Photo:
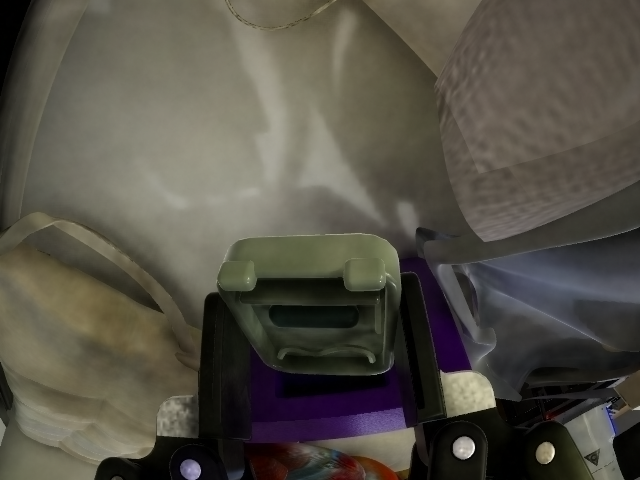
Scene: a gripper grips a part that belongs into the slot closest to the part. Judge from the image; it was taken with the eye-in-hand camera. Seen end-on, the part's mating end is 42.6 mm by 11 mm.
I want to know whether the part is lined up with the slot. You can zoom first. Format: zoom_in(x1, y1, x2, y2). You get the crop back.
zoom_in(140, 160, 430, 450)
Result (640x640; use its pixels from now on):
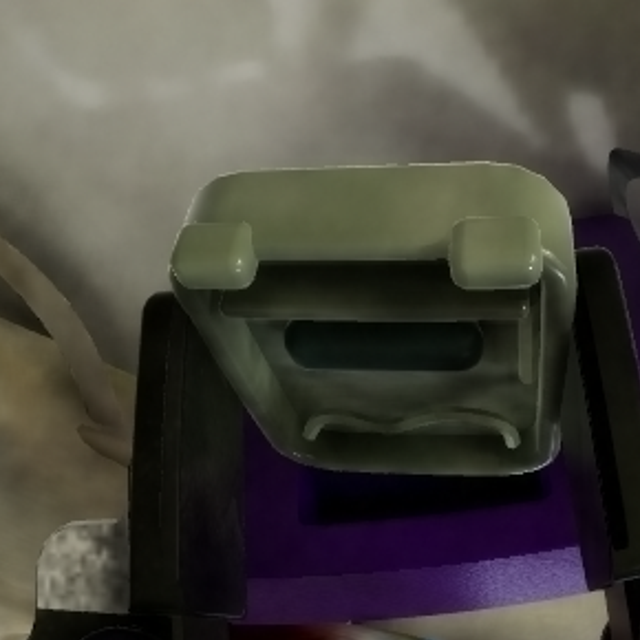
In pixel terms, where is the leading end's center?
[422, 445]
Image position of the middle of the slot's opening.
[421, 483]
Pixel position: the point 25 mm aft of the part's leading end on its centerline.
[402, 366]
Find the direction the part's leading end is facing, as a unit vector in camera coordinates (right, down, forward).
[0.13, 0.71, 0.69]
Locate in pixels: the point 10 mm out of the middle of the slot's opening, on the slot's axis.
[415, 458]
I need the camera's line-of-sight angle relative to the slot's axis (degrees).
26
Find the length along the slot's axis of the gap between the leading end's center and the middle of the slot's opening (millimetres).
14.3
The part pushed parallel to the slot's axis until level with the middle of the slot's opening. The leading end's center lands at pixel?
[430, 483]
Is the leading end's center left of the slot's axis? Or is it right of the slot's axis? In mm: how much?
1.6 mm right
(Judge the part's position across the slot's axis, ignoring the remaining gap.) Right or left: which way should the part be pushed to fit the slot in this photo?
It should be pushed to the left.
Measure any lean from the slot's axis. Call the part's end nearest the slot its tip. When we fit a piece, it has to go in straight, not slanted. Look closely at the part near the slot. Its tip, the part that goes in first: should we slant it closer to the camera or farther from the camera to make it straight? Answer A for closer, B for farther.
A
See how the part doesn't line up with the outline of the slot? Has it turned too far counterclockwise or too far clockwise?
clockwise
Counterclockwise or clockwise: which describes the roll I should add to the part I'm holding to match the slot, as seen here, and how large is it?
Counterclockwise, 9°.
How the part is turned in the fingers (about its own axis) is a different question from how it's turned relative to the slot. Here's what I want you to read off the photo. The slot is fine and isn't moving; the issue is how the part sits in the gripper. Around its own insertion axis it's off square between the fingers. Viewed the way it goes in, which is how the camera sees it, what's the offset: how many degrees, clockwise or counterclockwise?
9 degrees clockwise
